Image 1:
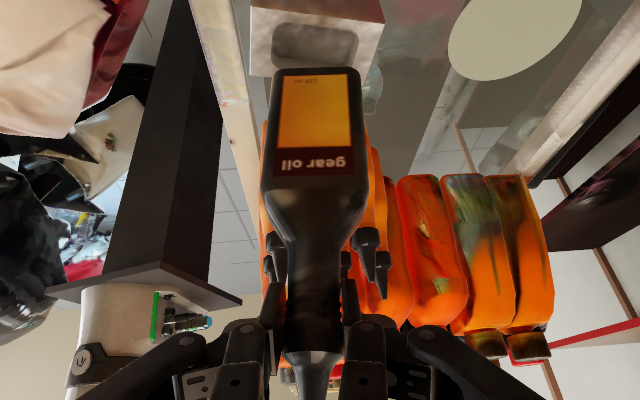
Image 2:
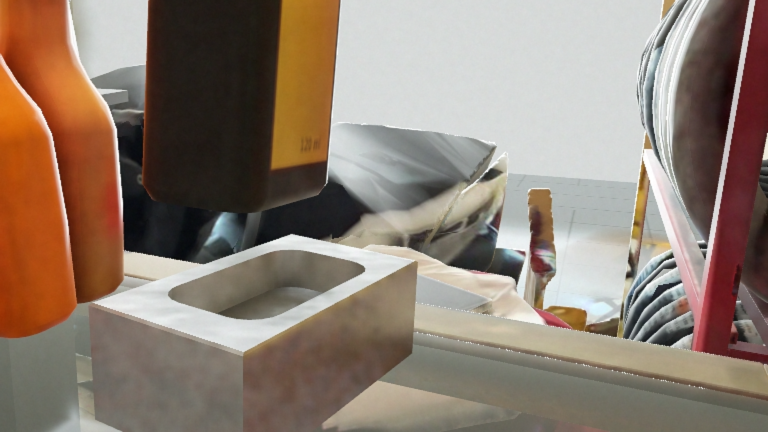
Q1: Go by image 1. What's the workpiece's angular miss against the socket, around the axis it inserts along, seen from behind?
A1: 13 degrees counterclockwise
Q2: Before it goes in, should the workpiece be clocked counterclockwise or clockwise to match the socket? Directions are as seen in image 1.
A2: clockwise
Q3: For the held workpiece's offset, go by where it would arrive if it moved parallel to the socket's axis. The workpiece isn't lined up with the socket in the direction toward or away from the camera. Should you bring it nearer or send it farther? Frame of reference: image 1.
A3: Nearer
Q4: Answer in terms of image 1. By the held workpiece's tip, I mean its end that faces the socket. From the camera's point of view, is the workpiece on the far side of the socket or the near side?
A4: The far side
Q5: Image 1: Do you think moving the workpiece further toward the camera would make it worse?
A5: No
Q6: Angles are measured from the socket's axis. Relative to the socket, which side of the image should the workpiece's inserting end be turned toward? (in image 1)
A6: Left
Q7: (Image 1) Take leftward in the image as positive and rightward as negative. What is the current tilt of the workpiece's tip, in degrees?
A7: -5°
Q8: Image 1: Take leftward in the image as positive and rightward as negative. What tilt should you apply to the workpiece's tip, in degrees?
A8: 5°
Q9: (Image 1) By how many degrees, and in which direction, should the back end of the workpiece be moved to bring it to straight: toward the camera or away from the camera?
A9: 2°, away from the camera
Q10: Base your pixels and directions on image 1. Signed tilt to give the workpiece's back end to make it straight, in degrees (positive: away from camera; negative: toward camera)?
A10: +2°
